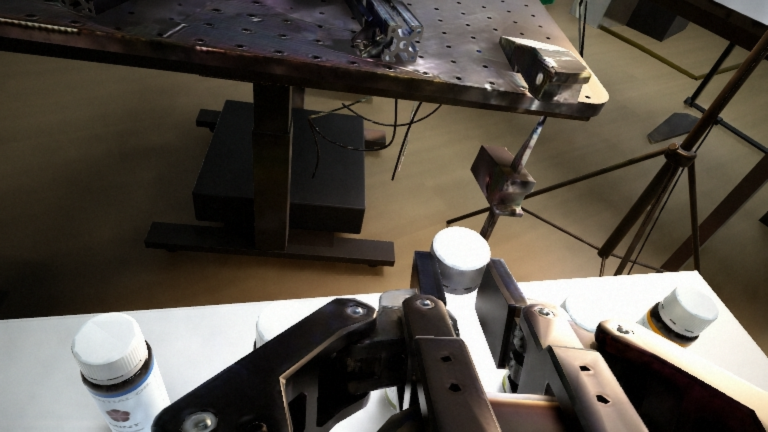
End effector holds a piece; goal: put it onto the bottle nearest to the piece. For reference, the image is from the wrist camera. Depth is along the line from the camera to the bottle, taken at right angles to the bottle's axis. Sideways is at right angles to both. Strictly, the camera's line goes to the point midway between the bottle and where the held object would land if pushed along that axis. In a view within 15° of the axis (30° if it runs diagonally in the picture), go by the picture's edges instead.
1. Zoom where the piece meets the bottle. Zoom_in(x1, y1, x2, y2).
zoom_in(380, 220, 520, 360)
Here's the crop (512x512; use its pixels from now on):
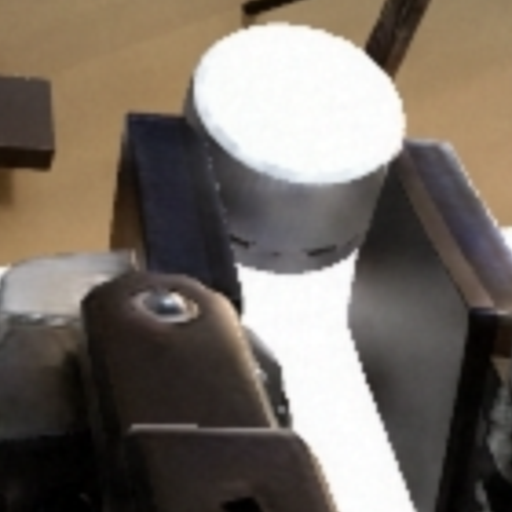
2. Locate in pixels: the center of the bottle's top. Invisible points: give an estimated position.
(217, 372)
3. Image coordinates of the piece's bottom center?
(270, 188)
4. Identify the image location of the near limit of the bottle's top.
(193, 426)
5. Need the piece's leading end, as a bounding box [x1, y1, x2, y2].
[166, 109, 375, 275]
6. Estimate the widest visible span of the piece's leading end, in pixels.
214 px
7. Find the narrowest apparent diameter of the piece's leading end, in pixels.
160 px
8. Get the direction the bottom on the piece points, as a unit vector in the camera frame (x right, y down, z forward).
[-0.09, 0.70, 0.71]
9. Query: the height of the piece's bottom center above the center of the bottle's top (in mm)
34.8 mm
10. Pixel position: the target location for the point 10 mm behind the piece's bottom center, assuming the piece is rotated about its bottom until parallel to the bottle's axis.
(299, 125)
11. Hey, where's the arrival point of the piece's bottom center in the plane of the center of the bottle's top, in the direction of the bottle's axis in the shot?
(187, 375)
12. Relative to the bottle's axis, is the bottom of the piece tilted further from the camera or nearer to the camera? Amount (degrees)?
Further, 2°
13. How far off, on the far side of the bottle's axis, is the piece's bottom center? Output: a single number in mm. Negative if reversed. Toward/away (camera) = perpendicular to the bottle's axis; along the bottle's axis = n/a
-2.2
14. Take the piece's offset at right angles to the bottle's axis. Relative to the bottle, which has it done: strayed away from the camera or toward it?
toward
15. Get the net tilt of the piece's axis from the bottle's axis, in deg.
5°
